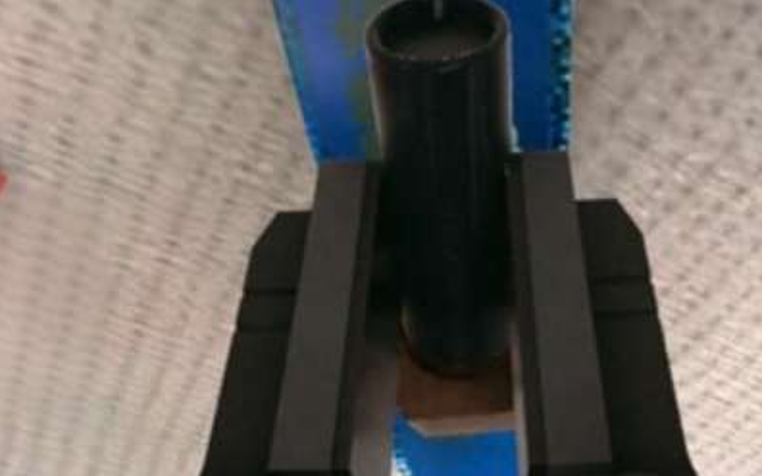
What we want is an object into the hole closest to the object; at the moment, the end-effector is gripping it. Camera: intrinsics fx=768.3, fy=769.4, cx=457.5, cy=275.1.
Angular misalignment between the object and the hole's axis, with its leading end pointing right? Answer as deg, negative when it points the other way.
1.2

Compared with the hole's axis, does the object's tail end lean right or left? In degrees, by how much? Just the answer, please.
left, 1.2°

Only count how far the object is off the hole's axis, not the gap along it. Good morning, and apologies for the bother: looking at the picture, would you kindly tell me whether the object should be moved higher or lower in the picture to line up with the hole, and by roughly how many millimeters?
Higher, by 2.0 mm

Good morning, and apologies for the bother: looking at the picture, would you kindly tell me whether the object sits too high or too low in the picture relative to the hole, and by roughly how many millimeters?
Too low, by 2.0 mm

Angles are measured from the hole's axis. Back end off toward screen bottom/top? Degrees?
Toward screen top, 26.6°

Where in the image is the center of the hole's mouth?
(460, 312)

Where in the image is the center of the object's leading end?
(461, 319)

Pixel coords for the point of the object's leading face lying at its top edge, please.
(463, 276)

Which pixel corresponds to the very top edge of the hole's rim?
(460, 247)

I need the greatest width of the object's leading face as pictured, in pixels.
116 px

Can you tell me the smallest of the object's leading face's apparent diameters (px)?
90 px

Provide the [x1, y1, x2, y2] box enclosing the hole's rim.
[392, 247, 529, 381]

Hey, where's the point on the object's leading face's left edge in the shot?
(403, 320)

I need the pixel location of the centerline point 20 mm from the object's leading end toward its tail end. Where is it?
(452, 211)

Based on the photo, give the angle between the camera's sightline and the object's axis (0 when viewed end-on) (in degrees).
39.4°

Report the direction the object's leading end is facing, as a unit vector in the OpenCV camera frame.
[0.06, 0.67, 0.74]

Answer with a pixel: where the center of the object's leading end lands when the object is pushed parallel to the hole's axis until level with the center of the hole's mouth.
(462, 326)
